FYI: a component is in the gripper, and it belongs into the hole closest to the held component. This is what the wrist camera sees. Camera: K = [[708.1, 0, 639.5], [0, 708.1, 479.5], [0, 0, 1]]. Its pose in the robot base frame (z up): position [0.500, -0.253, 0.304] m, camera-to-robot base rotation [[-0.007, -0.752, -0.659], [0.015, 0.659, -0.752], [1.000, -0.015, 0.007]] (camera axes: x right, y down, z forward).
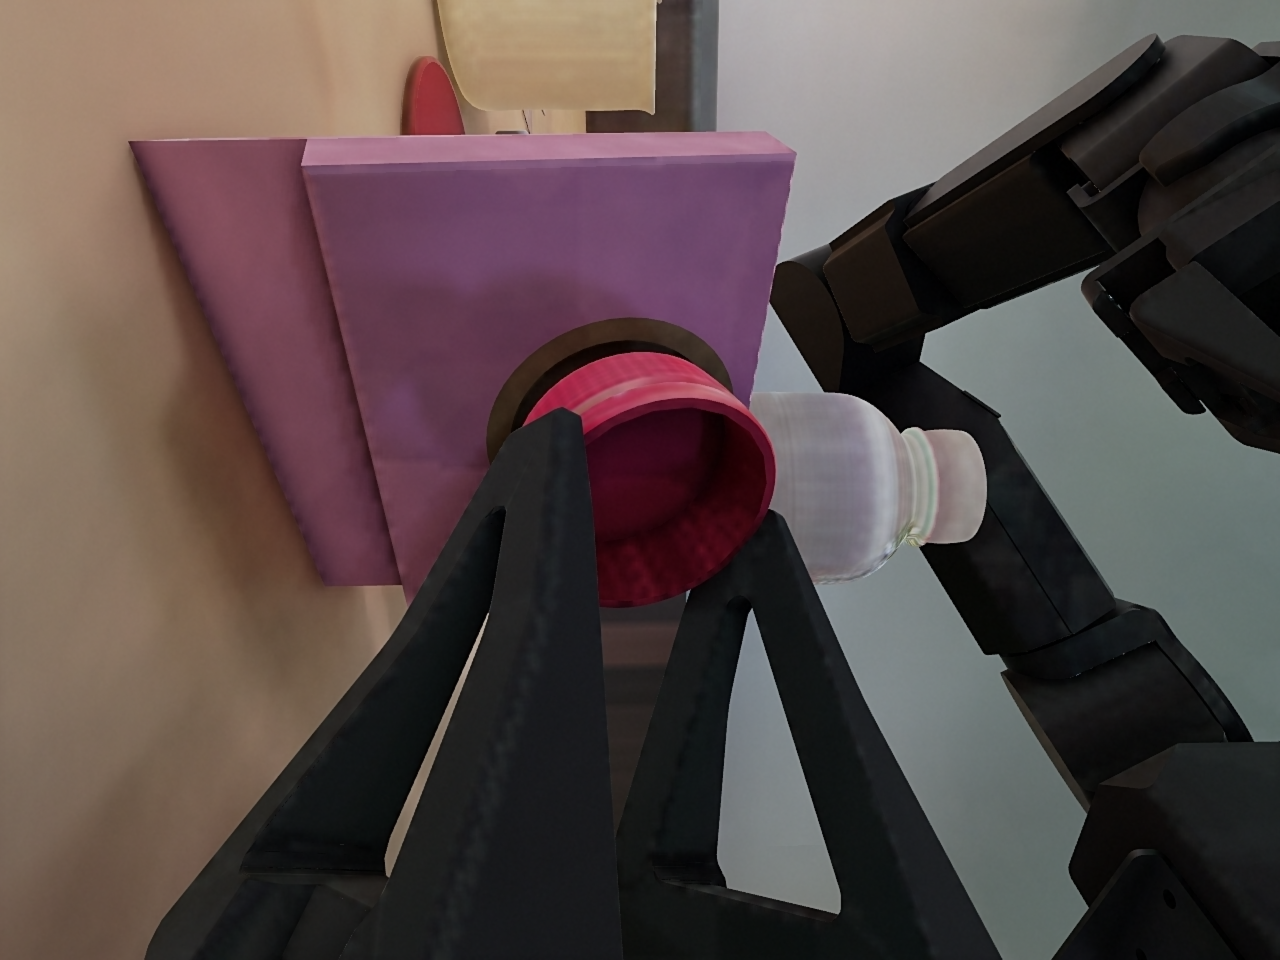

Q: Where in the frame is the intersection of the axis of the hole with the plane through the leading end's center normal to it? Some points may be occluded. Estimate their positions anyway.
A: [639, 490]

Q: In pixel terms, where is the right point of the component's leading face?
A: [722, 403]

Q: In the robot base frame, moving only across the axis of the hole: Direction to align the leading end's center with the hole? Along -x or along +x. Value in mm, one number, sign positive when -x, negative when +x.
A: 9.9

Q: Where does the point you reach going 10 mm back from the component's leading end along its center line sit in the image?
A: [641, 484]

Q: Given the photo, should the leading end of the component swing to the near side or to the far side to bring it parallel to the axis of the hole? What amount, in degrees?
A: Near side, 2.1°

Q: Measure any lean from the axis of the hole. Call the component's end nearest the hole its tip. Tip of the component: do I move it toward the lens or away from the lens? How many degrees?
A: Toward the lens, 2.1°

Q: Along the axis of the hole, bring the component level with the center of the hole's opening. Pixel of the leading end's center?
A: [598, 395]

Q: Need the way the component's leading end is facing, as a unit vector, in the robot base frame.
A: [-0.06, -0.95, -0.32]

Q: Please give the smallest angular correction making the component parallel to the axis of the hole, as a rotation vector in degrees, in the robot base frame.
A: [-4, -1, 3]

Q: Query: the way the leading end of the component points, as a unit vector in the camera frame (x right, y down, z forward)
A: [-0.33, -0.58, 0.75]

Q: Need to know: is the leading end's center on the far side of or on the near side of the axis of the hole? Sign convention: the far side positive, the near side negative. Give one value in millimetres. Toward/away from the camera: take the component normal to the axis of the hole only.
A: -10.4

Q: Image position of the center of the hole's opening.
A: [615, 433]
